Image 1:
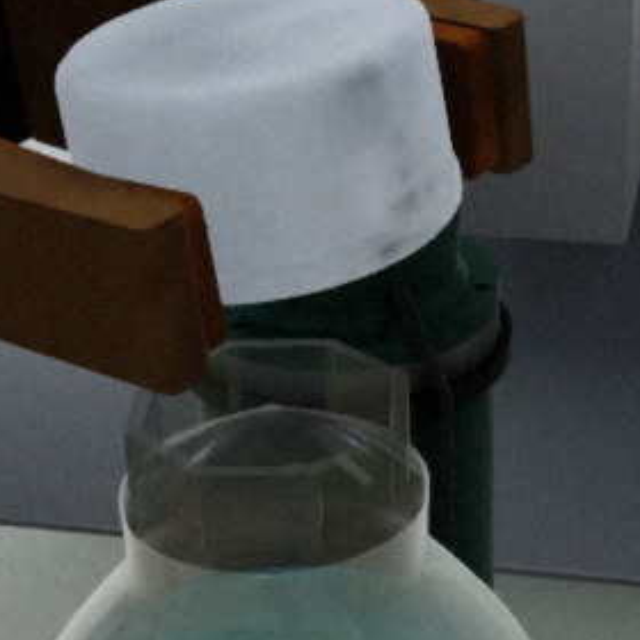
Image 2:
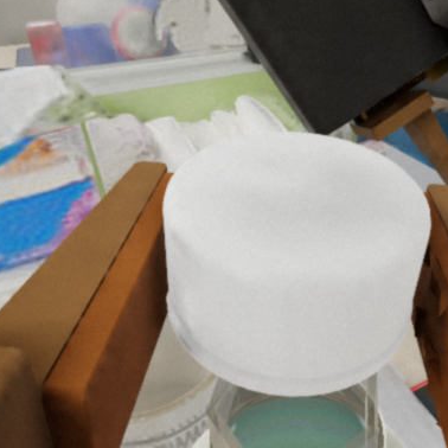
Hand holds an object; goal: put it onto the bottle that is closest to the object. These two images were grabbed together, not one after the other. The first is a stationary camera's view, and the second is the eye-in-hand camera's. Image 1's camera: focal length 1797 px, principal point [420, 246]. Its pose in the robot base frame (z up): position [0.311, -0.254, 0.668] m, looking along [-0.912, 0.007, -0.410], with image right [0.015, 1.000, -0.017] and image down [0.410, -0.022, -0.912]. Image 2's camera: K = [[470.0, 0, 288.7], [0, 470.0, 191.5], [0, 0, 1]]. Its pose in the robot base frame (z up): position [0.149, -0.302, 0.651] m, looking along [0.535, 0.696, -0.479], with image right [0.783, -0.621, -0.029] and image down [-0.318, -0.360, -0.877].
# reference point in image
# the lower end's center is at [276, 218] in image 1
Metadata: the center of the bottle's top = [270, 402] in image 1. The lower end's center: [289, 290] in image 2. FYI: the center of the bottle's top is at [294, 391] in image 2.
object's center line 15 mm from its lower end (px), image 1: [242, 43]
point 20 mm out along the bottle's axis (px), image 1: [257, 183]
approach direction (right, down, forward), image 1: [0.02, 0.91, 0.41]
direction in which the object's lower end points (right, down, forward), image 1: [0.14, 0.89, 0.43]
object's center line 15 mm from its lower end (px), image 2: [298, 193]
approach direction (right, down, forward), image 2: [0.03, 0.88, 0.48]
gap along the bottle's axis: 17 mm
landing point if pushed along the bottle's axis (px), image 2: [292, 382]
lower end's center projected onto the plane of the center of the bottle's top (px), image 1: [286, 406]

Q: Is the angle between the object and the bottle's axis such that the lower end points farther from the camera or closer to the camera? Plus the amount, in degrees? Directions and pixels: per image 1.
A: farther, 1°

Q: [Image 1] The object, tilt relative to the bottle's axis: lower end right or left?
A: right

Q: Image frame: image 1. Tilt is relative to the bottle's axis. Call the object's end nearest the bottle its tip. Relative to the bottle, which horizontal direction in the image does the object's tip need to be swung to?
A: Left

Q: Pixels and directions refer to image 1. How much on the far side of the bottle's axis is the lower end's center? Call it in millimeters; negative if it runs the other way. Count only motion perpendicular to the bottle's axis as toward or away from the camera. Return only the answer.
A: -1

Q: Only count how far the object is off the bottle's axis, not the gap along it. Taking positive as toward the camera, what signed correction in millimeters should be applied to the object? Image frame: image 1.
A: -1 mm

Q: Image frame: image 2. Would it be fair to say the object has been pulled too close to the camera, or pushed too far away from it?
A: pushed
